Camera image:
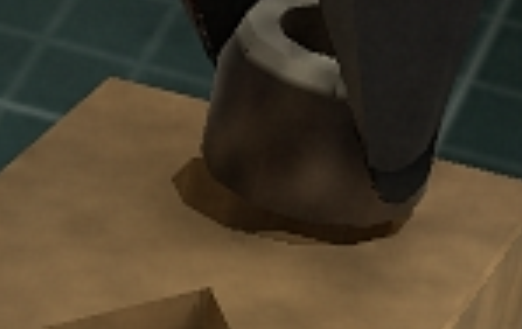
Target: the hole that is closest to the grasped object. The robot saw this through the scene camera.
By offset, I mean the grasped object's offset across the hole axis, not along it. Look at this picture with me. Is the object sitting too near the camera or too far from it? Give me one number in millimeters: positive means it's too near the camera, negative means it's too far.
+3 mm
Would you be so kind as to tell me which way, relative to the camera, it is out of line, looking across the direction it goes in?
Toward the camera
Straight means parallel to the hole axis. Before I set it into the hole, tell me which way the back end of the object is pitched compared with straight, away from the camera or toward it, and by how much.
Toward the camera by 3.8°
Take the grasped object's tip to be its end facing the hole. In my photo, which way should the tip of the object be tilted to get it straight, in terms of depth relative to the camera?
Toward the camera
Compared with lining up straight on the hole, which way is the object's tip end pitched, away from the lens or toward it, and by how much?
Away from the lens, 3.8°
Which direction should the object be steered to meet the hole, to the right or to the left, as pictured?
It should be steered to the left.
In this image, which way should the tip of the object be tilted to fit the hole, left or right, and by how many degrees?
Right, 2.9 degrees
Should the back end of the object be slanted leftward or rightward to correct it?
It should be slanted leftward.
